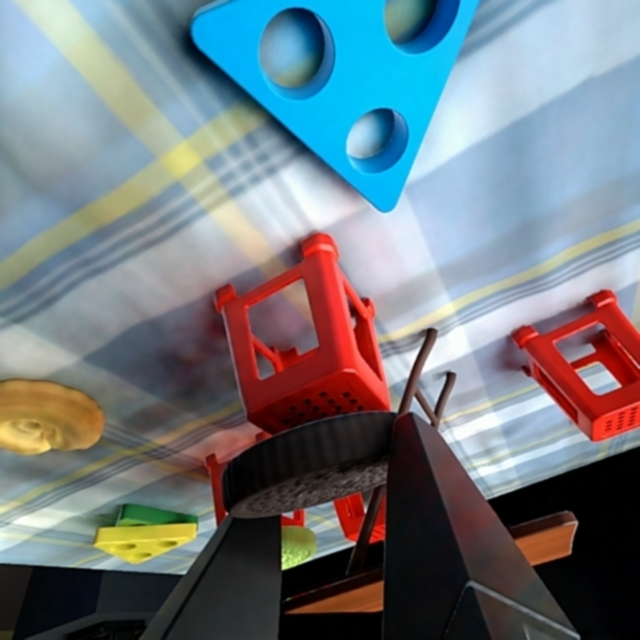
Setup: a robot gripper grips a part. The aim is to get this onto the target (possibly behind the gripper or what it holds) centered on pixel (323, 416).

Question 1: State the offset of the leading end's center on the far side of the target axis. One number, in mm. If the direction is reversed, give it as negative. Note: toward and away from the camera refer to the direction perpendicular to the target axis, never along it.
3
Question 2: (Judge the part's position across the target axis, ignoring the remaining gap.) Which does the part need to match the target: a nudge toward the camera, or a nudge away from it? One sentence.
It needs a nudge toward the camera.
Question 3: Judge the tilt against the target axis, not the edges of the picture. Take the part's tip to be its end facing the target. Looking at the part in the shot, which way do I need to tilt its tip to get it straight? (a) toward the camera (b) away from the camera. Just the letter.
b
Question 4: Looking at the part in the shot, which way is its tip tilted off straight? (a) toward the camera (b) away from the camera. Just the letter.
a
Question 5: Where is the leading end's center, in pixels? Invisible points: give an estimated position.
(320, 450)
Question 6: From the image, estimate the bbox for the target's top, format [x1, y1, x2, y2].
[237, 364, 397, 455]
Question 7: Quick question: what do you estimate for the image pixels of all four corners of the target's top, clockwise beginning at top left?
(237, 418), (352, 364), (397, 415), (301, 455)
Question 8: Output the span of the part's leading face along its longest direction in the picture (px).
199
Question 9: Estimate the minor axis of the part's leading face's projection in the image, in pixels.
52
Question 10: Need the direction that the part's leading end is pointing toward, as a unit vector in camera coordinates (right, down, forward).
[-0.25, -0.80, 0.54]
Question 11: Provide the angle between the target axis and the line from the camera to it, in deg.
61.8
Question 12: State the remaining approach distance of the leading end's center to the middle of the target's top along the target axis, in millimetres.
7 mm
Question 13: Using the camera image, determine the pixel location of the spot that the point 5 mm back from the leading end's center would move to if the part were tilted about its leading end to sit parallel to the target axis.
(324, 472)
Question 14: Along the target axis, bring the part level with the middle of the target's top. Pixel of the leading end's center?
(315, 424)
